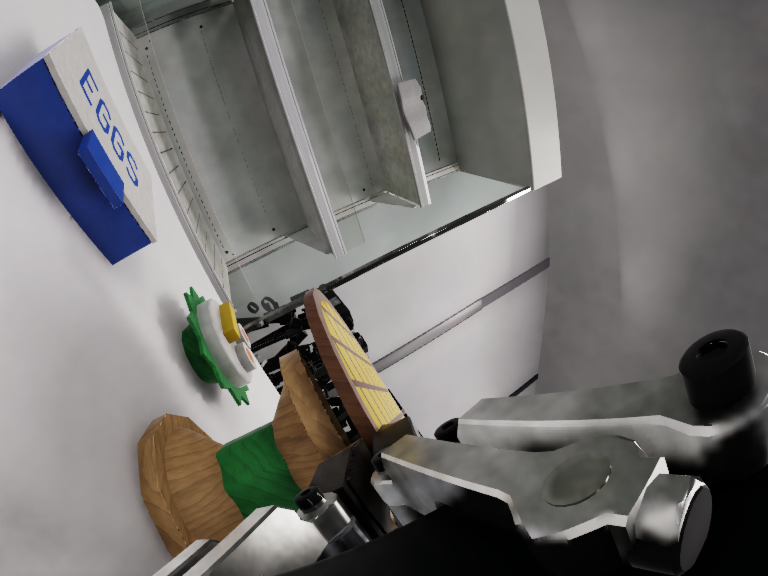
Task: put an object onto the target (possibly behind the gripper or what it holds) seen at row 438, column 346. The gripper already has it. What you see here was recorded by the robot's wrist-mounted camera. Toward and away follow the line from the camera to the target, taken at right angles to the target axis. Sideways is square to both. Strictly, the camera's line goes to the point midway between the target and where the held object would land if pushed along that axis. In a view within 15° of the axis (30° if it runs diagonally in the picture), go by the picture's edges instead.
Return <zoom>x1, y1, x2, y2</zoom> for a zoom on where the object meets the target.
<zoom>240, 166, 650, 576</zoom>
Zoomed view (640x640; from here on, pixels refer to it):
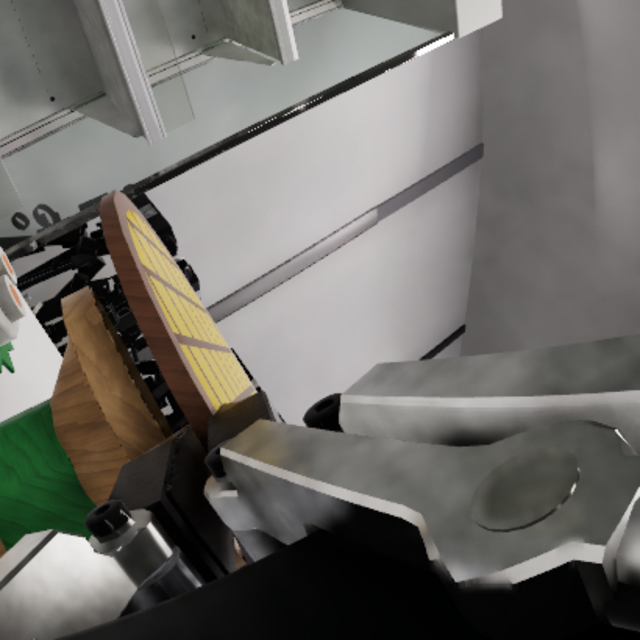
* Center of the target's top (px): (165, 425)
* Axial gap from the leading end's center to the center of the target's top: 22.1 mm

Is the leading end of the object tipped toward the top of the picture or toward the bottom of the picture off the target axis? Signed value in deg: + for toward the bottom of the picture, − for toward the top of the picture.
0
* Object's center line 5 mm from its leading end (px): (243, 397)

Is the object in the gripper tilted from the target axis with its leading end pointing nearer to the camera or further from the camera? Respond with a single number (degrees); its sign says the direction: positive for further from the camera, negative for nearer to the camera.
11

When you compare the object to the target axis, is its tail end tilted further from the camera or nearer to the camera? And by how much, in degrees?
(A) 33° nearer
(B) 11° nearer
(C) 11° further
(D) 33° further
B
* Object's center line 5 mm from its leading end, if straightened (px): (243, 397)
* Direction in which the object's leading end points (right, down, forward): [-0.86, 0.50, -0.07]
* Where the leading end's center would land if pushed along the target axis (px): (172, 436)
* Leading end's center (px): (230, 404)

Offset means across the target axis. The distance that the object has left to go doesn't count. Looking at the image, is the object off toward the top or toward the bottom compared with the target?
It's off toward the bottom of the image.

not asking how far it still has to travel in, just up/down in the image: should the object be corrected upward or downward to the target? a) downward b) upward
b
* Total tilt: 11°
